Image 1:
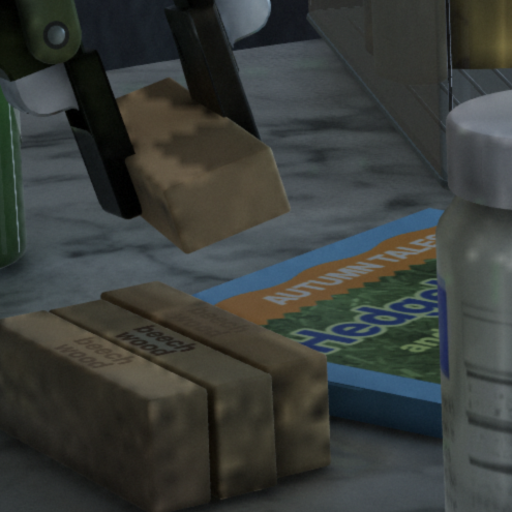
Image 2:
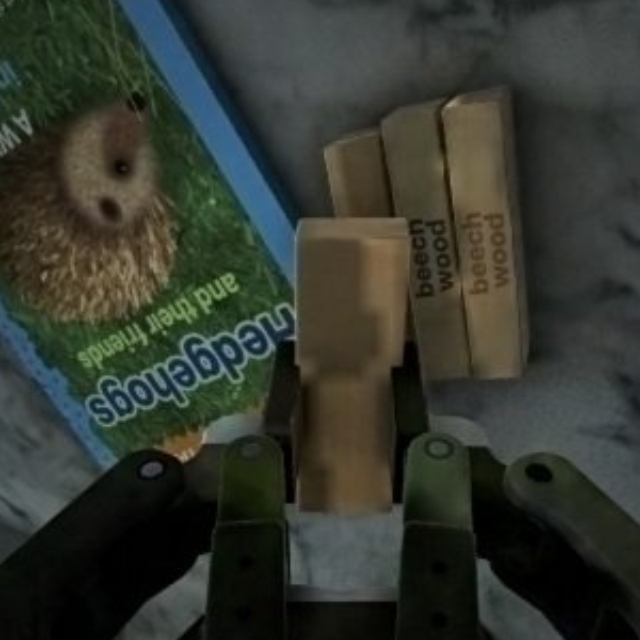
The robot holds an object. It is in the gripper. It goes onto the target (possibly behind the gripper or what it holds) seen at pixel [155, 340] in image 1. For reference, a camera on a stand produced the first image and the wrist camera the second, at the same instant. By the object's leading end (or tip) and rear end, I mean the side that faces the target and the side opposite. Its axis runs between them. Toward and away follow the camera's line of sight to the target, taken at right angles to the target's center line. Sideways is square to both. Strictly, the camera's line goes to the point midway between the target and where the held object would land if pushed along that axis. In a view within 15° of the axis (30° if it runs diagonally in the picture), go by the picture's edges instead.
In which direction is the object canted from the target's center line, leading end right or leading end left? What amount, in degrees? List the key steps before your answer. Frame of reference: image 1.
Leading end at (188, 194)
10 mm back along its center line: (175, 153)
If it were straight, that would be at (186, 150)
The difference has a component of 11.4 px left
At about 4.56 px/mm, that's 11.4 / 4.56 = 2.5 mm
Its rear end leans asin(2.5 / 10) = 14° that way, so its leading end points right
So: Right, 14°
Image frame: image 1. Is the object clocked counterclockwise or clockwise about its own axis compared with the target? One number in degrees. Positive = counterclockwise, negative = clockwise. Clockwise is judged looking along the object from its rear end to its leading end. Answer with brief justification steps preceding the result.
Across its leading end, its midline runs from (137, 215) to (240, 174)
Matched to the target, that would run from (142, 218) to (235, 171)
So it's rolled about 13° clockwise
So: -13
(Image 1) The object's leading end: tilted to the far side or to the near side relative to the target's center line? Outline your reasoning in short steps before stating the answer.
Leading end at (188, 194)
10 mm back along its center line: (175, 153)
If it were straight, that would be at (186, 150)
The difference has a component of 0.8 px to the near side
At about 1.08 px/mm, that's 0.8 / 1.08 = 0.7 mm
Its rear end leans asin(0.7 / 10) = 4° that way, so its leading end points to the far side
So: Far side
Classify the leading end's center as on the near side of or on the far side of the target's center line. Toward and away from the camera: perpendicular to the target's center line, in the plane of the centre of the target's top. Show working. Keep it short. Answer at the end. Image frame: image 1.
Image 1: leading end at (188, 194), target at (155, 340)
Image 2: leading end at (348, 360), target at (429, 258)
Let g be the gap along the axis, d the offset away from image 1's camera, and s the offset to the right in image 1
s ≈ 9.1 mm
In image 1 it looks 31.5 mm out along the axis: 0.96 g + 0.29 d = 31.5
In image 2 it looks 32.0 mm out along the axis: 0.36 g + 0.93 d + 0.08 s = 32.0
Solving: g = 25.7 mm, d = 23.7 mm
So: Far side
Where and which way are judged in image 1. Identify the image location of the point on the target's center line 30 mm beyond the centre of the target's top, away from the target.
(147, 205)
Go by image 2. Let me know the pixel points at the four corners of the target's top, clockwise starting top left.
(377, 121), (436, 110), (474, 378), (423, 381)
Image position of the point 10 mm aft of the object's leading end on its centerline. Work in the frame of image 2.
(348, 379)
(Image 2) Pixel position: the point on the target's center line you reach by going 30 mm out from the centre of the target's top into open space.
(408, 300)
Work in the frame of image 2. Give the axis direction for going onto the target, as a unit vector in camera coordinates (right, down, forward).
[0.30, -0.45, 0.84]
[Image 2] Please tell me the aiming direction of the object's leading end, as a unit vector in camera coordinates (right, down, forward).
[0.04, -0.47, 0.88]
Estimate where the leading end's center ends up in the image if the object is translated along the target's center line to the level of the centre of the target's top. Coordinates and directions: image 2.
(371, 319)
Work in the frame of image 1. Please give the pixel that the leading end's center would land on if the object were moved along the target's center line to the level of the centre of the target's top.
(195, 307)
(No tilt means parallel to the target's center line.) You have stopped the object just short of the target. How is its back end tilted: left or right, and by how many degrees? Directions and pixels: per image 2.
Right, 14°
